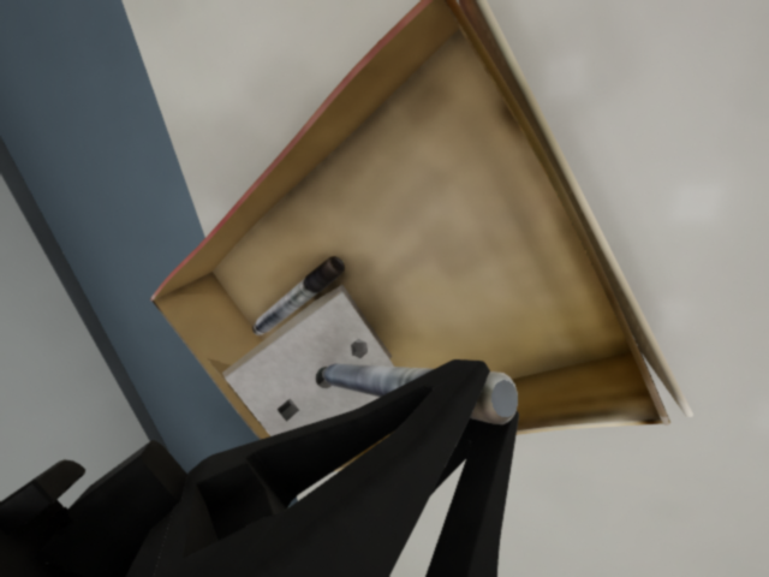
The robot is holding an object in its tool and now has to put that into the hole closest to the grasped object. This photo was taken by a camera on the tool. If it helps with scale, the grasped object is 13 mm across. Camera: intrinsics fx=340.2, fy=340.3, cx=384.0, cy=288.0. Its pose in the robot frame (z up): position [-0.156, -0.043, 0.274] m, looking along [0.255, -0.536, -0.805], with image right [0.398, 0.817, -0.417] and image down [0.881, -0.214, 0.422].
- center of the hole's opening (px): (326, 377)
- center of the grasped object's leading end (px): (327, 373)
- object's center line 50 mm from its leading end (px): (357, 377)
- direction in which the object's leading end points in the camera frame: [-0.46, 0.17, 0.87]
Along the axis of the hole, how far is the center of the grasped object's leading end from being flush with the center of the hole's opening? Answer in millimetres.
Can't tell exactly at this size: roughly 1 to 25 mm. A closer look would settle it.
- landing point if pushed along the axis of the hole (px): (323, 372)
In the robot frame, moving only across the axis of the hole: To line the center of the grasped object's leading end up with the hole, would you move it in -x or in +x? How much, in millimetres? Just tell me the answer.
+x, 3 mm
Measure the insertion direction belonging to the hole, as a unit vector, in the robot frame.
[0.18, -0.87, -0.46]
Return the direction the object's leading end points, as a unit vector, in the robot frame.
[0.20, -0.88, -0.44]
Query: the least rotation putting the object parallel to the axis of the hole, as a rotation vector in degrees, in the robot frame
[1, 1, -1]
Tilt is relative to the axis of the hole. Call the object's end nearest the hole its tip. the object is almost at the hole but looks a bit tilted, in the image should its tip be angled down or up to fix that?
its tip should be angled up.
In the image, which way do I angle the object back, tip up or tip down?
Tip up
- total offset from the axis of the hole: 4 mm
